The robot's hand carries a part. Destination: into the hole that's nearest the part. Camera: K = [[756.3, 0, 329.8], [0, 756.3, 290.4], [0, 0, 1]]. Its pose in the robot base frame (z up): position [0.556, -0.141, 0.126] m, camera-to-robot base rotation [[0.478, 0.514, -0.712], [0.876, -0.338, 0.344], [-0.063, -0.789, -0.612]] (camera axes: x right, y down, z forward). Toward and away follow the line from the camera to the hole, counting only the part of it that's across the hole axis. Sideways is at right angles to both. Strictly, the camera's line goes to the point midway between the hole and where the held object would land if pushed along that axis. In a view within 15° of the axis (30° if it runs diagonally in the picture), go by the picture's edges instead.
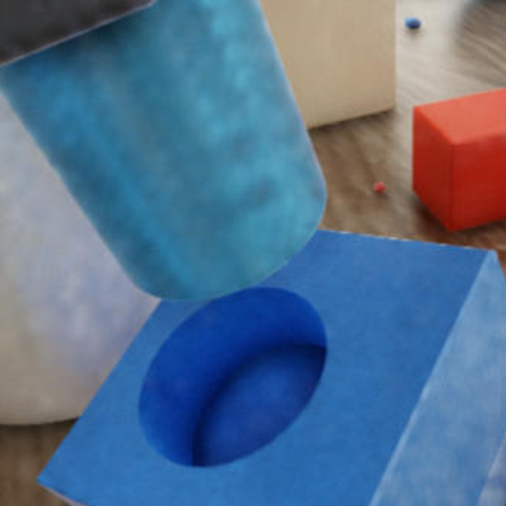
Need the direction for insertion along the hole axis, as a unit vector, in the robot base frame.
[0.00, 0.37, -0.93]
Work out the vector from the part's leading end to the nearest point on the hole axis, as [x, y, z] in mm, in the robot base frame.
[0.0, -11.7, -4.6]
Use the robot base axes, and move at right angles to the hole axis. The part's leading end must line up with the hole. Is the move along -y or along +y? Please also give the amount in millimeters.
-y, 11.7 mm
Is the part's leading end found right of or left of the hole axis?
right
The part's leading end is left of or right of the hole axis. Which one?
right
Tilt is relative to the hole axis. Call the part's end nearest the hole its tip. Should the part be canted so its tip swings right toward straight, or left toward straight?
Right
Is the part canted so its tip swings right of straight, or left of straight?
Left
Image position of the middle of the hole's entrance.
[229, 370]
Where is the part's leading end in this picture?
[224, 221]
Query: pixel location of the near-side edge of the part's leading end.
[273, 276]
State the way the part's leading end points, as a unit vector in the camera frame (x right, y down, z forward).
[0.28, 0.66, 0.70]
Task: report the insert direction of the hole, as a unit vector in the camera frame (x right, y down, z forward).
[0.38, 0.61, 0.70]
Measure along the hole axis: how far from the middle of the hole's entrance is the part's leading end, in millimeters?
23.0 mm
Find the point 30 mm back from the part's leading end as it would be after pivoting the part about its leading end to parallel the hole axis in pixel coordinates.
[91, 33]
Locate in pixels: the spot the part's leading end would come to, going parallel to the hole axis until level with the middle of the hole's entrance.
[294, 320]
